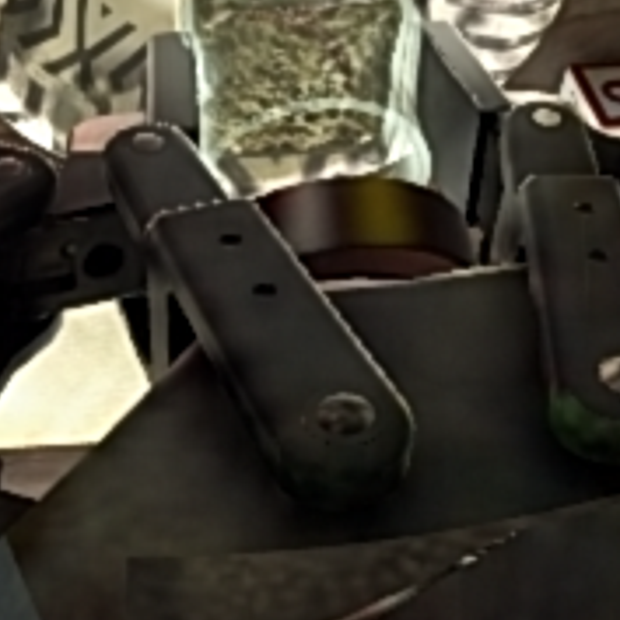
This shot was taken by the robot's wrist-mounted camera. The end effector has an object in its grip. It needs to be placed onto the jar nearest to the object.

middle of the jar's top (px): (314, 187)
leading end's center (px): (329, 266)
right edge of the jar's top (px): (431, 162)
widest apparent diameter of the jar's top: 239 px
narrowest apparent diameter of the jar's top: 161 px
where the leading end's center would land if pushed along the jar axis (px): (317, 199)
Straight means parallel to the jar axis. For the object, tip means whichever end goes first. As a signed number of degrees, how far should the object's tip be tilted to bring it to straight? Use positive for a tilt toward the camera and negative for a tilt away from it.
-4°
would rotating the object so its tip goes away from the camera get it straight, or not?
yes
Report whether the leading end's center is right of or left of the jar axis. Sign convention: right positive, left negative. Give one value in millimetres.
0
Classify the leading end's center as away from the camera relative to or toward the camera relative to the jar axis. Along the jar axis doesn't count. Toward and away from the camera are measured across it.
away
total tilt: 4 deg
